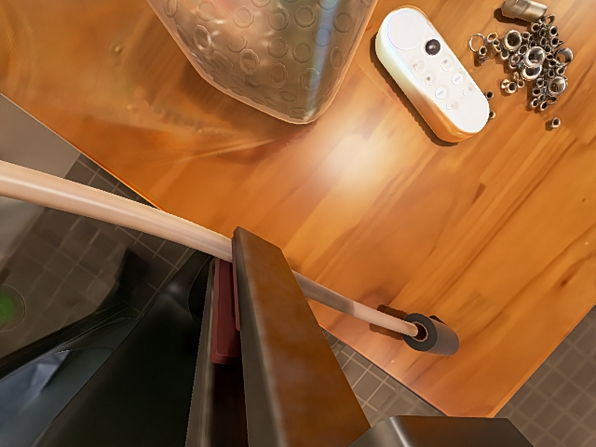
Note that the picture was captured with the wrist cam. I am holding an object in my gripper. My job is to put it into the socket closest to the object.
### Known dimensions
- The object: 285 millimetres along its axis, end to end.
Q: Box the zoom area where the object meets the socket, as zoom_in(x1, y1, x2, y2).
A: zoom_in(360, 270, 460, 370)
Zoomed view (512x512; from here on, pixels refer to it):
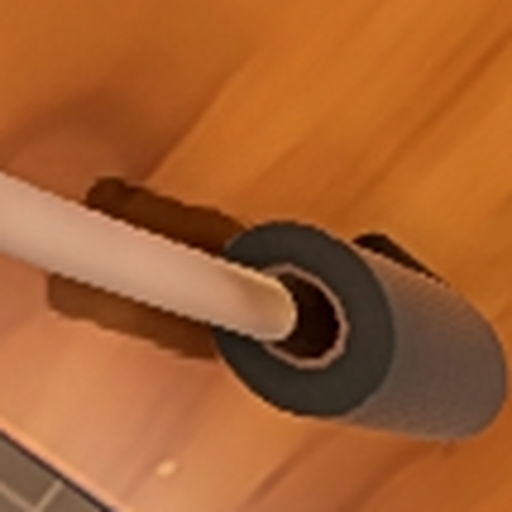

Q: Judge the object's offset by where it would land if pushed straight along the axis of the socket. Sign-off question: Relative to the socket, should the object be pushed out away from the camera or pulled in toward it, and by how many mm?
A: In toward the camera, 2.1 mm

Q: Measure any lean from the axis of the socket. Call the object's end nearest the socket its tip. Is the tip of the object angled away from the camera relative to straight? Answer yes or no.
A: no

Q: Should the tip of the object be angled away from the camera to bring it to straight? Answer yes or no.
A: yes
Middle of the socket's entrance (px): (294, 315)
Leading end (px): (265, 307)
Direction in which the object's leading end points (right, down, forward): [0.76, 0.41, 0.51]
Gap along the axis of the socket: 4.8 mm
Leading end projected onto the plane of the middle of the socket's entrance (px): (279, 311)
